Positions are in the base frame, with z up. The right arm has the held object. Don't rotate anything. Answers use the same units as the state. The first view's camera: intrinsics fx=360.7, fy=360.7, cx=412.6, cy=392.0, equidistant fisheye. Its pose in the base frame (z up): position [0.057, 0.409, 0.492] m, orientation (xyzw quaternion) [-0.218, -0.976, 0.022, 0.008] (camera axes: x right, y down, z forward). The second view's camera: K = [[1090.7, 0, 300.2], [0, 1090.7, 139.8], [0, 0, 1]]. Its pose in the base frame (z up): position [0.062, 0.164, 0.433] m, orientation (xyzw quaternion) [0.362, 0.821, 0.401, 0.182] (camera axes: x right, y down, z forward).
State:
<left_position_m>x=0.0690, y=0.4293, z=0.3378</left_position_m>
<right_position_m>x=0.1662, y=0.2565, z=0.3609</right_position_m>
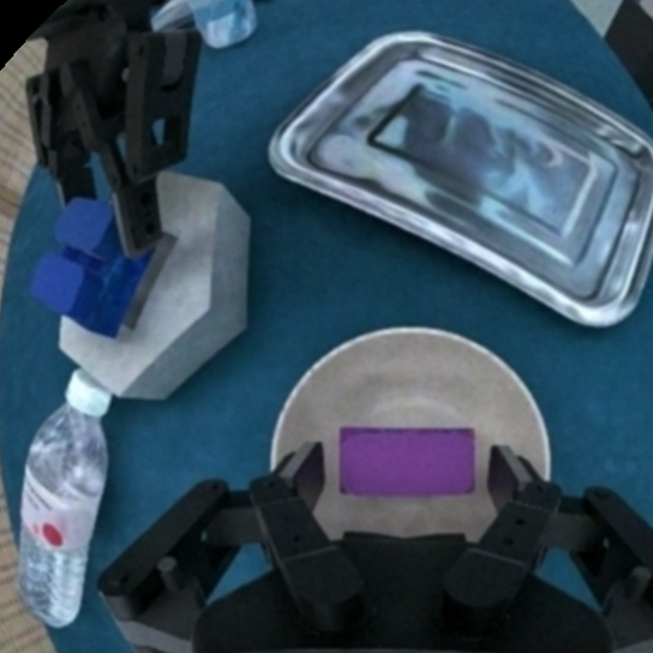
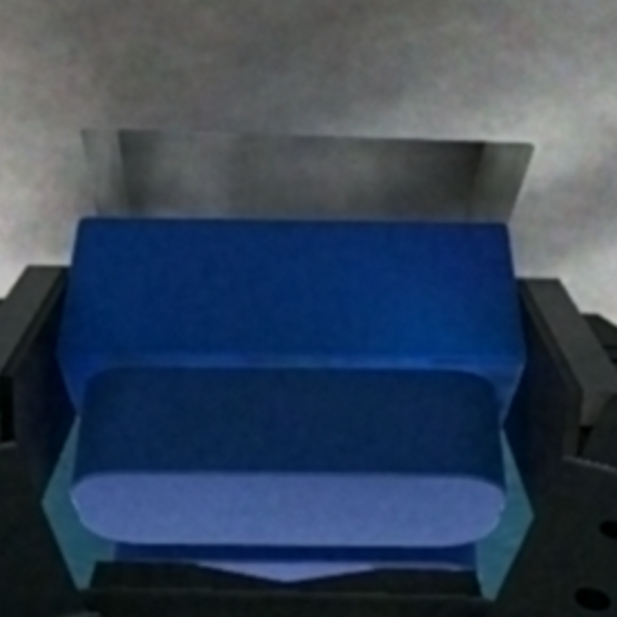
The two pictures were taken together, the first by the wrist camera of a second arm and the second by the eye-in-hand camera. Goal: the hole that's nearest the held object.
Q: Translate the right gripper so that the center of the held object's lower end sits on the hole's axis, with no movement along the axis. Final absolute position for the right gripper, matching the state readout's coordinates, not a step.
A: x=0.1609, y=0.2530, z=0.3609
